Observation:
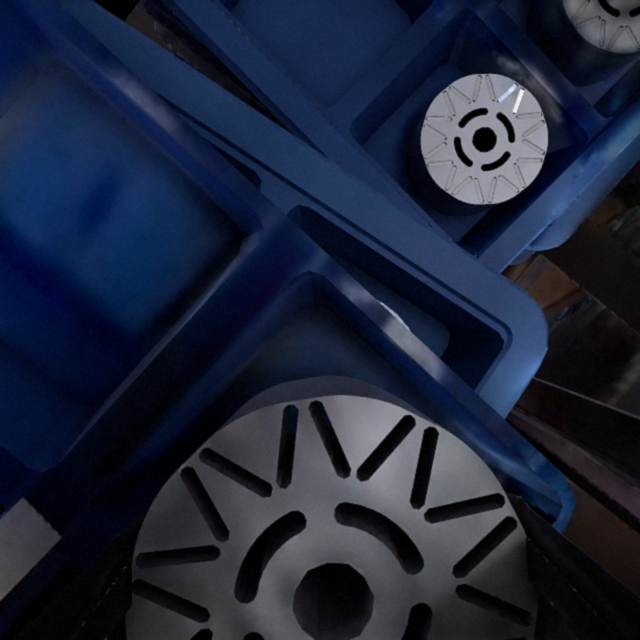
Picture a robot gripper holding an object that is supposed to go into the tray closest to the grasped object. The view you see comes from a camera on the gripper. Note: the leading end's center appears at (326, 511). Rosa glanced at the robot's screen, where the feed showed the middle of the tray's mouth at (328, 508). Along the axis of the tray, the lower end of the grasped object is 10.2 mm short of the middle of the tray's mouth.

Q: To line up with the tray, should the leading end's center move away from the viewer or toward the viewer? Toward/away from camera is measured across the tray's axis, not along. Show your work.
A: Leading end at (326, 511), tray at (328, 508)
Gap along the axis ≈ 10.2 mm
Pushed straight in, it lands at (325, 494)
Its miss has a component of 14.1 px toward the viewer
Scale that way ≈ 3.24 px/mm
Offset = 14.1 / 3.24 = 4.4 mm
=> Away
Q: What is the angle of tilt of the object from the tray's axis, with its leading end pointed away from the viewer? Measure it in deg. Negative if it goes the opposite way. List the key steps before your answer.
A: Leading end at (326, 511)
30 mm back along its center line: (330, 571)
If it were straight, that would be at (331, 586)
The difference has a component of 14.6 px toward the viewer
At about 4.67 px/mm, that's 14.6 / 4.67 = 3.1 mm
Its rear end leans asin(3.1 / 30) = 6° that way, so its leading end points away from the viewer
=> 6
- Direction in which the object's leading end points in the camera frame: [-0.02, 0.04, 1.00]
